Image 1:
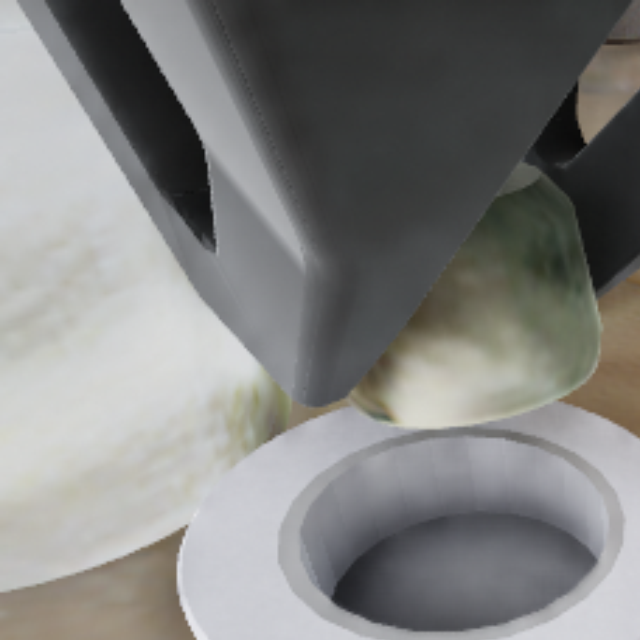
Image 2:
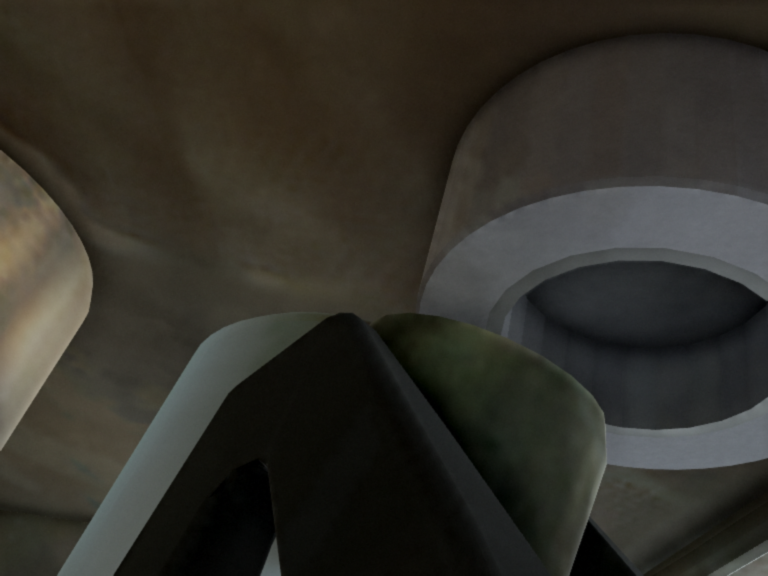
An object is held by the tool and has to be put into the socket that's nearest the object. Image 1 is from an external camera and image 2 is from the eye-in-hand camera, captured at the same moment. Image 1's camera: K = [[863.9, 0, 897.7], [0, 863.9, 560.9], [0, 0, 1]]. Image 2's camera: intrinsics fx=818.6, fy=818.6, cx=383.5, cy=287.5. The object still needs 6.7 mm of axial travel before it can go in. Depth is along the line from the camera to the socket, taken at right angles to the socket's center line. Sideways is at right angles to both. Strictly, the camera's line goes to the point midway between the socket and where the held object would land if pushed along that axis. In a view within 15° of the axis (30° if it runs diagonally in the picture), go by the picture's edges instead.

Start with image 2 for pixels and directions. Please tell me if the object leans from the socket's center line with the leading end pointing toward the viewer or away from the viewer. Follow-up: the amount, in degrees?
11° toward
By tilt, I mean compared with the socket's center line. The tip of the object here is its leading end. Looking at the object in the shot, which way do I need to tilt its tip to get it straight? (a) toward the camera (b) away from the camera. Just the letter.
b
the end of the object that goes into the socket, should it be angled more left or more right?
left
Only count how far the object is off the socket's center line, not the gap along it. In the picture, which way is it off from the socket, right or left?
left
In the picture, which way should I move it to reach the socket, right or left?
right
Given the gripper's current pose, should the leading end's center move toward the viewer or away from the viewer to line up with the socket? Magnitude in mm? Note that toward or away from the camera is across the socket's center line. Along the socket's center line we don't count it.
2.0 mm away
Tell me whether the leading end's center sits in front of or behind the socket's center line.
in front
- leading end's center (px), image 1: [480, 375]
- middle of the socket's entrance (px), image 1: [462, 524]
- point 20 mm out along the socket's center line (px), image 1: [428, 330]
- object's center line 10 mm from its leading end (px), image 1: [445, 269]
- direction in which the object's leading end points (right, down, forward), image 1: [0.02, 0.81, 0.59]
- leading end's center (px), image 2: [480, 383]
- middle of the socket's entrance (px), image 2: [639, 354]
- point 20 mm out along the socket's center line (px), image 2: [631, 567]
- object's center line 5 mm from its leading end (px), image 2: [459, 434]
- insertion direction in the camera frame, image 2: [0.22, -0.75, 0.62]
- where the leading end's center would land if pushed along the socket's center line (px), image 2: [491, 324]
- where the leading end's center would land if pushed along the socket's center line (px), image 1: [487, 430]
